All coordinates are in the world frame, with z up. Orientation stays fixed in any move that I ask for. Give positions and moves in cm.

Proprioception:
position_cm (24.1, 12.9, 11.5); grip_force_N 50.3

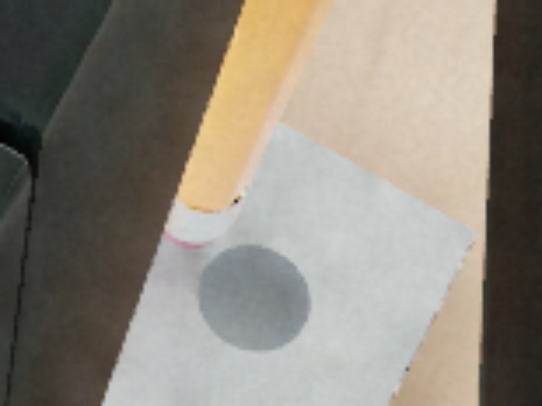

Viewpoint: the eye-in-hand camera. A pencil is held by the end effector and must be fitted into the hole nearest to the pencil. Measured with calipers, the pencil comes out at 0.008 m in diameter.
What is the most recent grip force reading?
50.3 N
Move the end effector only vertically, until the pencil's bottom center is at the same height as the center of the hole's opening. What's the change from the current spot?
(0.0, 0.0, -0.3)
